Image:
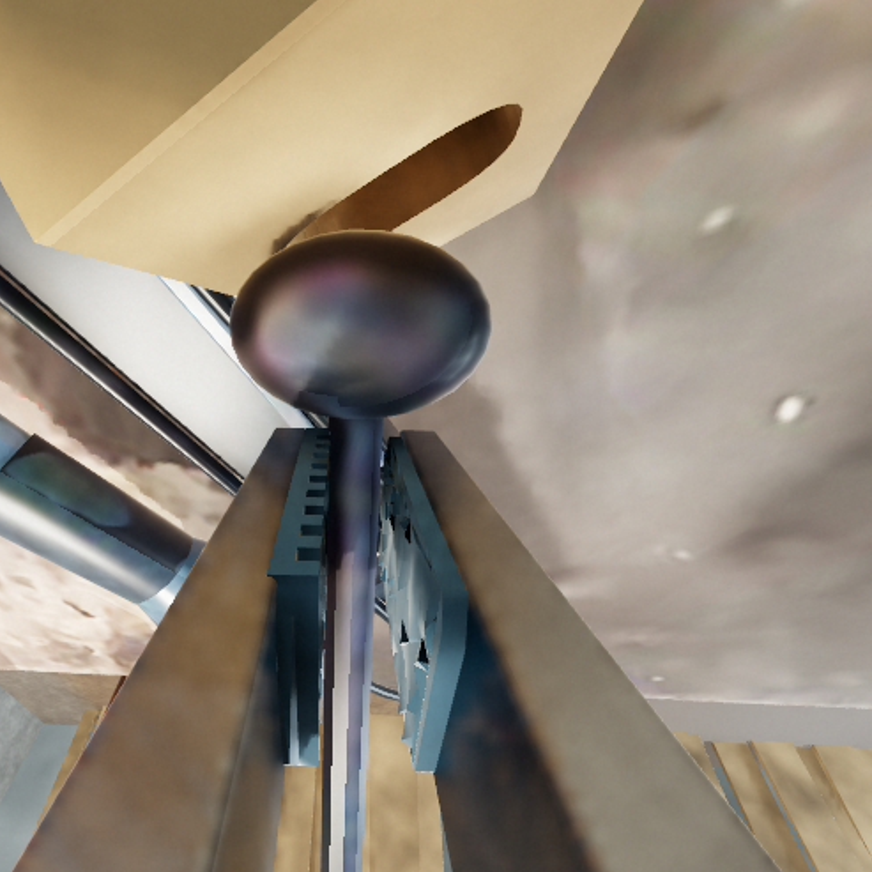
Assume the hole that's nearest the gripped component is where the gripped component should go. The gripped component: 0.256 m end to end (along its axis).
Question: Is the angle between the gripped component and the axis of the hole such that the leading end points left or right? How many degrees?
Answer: right, 25°
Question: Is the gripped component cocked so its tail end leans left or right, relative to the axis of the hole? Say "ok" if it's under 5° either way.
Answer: left
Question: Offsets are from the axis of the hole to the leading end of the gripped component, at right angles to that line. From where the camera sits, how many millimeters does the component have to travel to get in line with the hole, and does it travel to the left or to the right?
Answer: 6.7 mm, to the right
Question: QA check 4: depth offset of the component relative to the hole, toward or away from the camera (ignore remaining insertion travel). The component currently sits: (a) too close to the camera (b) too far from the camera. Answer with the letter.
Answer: a
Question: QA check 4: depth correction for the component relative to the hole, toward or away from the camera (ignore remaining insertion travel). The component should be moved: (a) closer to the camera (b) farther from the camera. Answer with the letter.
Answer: b
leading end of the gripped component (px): (359, 241)
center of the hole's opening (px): (393, 203)
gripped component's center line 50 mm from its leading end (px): (349, 557)
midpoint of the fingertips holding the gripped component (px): (352, 495)
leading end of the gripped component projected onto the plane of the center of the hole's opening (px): (344, 203)
